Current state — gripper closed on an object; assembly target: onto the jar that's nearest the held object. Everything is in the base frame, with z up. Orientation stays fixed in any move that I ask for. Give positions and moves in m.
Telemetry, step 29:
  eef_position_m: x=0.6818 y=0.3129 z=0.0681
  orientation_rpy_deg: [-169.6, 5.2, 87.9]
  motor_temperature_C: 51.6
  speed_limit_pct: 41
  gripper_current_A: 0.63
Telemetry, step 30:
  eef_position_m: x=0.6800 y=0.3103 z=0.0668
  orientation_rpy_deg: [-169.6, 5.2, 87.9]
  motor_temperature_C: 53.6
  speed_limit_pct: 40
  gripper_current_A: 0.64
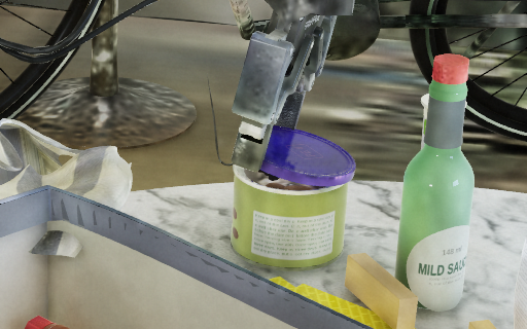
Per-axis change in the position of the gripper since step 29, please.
x=-0.0018 y=-0.0026 z=-0.0013
